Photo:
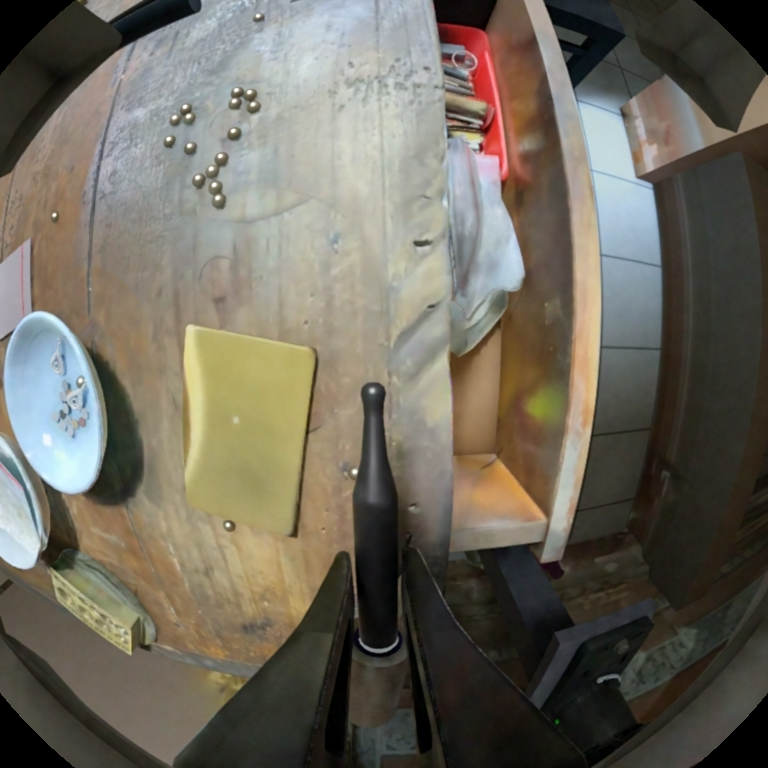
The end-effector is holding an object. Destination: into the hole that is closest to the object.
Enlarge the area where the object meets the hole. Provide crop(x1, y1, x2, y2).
crop(280, 530, 440, 690)
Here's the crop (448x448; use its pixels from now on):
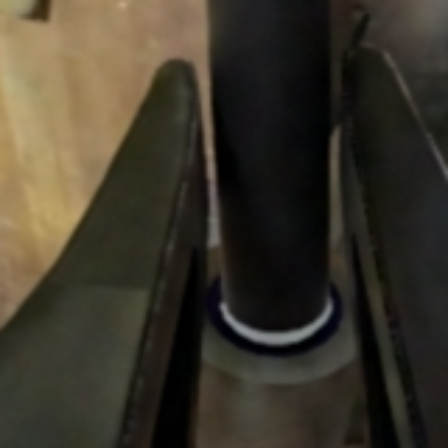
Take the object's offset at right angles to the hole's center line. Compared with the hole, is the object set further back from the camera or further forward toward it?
Further forward
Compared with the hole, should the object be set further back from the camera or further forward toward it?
Further back
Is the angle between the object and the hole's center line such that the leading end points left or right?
Right
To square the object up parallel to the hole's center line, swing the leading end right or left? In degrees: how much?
Left, 6.1 degrees
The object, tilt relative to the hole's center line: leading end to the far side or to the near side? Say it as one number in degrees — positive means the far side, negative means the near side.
-7.5
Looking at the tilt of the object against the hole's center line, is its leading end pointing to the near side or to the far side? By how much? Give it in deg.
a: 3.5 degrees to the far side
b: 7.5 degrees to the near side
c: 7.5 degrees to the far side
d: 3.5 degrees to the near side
b
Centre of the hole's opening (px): [274, 304]
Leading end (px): [277, 316]
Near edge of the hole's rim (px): [267, 352]
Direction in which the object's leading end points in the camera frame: [0.01, 1.00, 0.06]
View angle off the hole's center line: 35.9 degrees
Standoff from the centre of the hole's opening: 1.6 mm
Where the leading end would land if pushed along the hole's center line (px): [276, 322]
